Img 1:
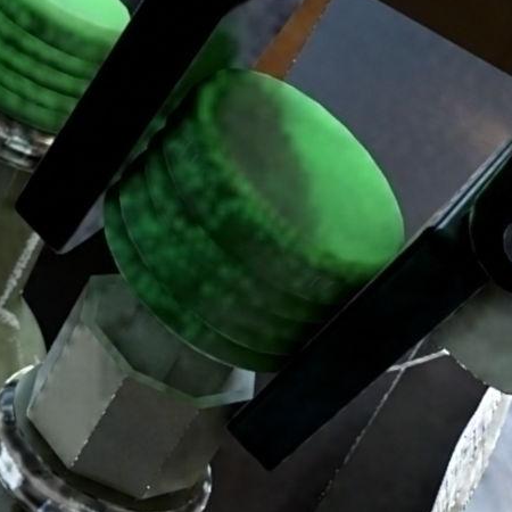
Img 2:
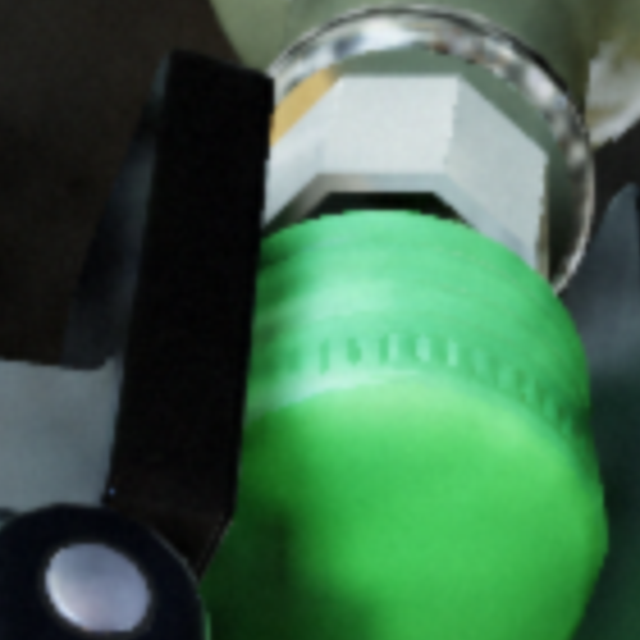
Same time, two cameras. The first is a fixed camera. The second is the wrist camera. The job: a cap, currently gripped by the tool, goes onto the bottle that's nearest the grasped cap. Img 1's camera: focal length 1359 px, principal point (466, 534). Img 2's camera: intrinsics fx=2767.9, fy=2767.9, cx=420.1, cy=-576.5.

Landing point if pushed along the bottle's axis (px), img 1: (171, 336)
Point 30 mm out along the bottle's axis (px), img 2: (331, 601)
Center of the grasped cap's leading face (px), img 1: (207, 277)
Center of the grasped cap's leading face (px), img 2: (372, 379)
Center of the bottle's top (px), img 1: (171, 337)
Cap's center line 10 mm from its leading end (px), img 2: (379, 488)
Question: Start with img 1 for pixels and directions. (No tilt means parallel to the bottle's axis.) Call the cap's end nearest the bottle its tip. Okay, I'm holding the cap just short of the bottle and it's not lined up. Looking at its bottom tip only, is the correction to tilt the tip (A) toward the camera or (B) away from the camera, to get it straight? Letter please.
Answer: A
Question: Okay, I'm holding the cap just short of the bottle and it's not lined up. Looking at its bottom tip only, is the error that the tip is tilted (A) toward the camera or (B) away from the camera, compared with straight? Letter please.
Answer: B
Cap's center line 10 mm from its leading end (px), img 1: (265, 214)
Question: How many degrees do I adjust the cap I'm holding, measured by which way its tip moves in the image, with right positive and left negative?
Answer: 9°
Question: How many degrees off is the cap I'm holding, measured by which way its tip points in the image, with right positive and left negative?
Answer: -9°
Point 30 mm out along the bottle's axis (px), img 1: (314, 105)
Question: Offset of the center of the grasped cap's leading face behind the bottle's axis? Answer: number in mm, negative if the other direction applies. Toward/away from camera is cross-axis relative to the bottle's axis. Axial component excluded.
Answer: 0
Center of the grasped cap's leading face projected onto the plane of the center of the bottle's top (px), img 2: (386, 309)
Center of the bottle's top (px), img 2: (386, 311)
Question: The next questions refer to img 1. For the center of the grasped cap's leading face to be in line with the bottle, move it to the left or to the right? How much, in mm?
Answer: 0 mm
